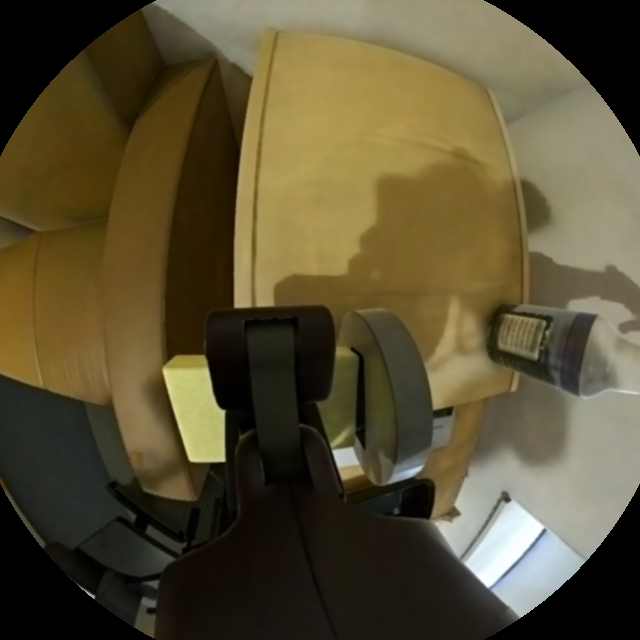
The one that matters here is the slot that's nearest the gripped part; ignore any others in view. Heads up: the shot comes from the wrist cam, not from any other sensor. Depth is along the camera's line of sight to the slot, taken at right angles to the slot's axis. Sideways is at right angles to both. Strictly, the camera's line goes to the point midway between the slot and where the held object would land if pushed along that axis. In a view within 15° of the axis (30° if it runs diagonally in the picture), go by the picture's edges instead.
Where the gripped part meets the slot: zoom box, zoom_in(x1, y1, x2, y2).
zoom_in(160, 270, 420, 530)
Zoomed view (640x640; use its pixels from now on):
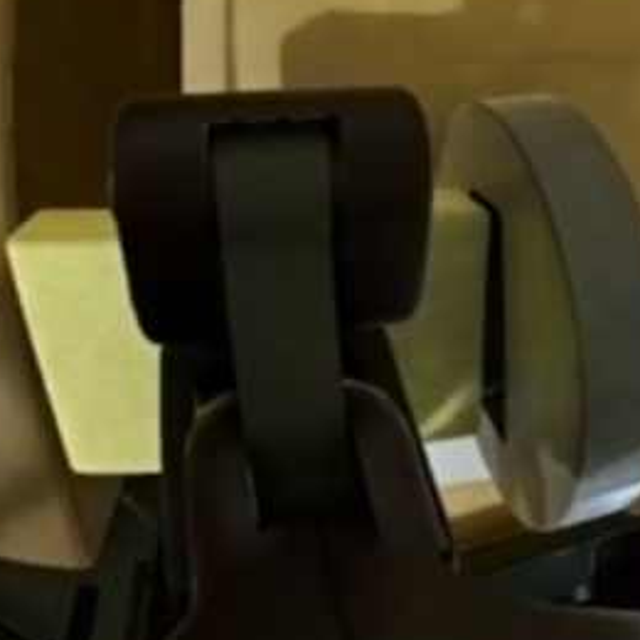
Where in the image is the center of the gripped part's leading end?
[473, 315]
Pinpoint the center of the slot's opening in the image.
[488, 320]
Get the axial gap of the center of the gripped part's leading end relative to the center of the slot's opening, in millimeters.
5
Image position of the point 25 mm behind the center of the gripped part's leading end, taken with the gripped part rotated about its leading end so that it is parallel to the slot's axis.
[382, 329]
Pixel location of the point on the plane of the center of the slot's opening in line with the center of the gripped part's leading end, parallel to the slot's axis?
[490, 312]
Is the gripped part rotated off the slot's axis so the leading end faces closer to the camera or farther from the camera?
farther
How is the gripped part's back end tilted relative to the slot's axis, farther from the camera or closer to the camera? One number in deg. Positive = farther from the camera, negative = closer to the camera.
-6.6
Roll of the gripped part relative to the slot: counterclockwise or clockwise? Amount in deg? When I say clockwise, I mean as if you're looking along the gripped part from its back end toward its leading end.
1.4° clockwise
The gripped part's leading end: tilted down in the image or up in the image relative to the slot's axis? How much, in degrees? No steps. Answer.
0.9° down
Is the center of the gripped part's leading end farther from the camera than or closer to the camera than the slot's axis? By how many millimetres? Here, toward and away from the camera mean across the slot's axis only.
Hard to tell from this view: somewhere between 13 mm closer and 1 mm closer. I'd look again from closer, or from another side.
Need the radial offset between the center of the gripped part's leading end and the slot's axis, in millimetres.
4
